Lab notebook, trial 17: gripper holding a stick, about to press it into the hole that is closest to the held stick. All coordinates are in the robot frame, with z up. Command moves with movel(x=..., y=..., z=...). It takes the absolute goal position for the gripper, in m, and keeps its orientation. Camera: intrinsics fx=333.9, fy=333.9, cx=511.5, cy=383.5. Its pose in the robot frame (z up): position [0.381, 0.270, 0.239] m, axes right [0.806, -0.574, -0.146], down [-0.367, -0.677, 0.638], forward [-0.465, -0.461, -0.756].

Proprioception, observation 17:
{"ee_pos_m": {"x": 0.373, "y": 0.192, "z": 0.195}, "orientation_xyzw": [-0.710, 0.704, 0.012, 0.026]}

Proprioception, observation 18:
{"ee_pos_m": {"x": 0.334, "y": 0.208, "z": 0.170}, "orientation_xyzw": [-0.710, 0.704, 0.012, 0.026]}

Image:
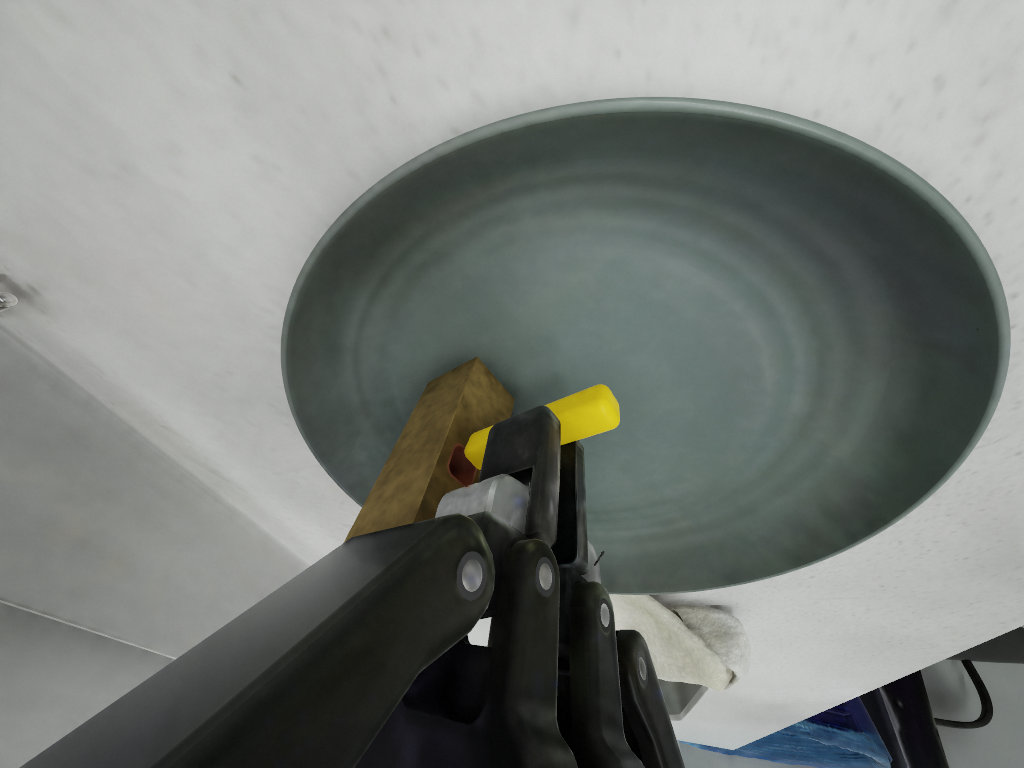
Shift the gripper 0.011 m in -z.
movel(x=0.334, y=0.208, z=0.159)

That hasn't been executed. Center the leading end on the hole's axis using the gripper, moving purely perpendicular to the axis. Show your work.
Now at {"x": 0.334, "y": 0.208, "z": 0.170}
Move by {"x": 0.000, "y": 0.001, "z": 0.005}
x: 0.334 + 0.000 = 0.334
y: 0.208 + 0.001 = 0.209
z: 0.170 + 0.005 = 0.175
Answer: movel(x=0.334, y=0.209, z=0.175)

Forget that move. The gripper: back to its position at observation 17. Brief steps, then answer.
Now at {"x": 0.334, "y": 0.208, "z": 0.170}
Move by {"x": 0.039, "y": -0.016, "z": 0.025}
x: 0.334 + 0.039 = 0.373
y: 0.208 - 0.016 = 0.192
z: 0.170 + 0.025 = 0.195
Answer: movel(x=0.373, y=0.192, z=0.195)

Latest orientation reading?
[-0.710, 0.704, 0.012, 0.026]
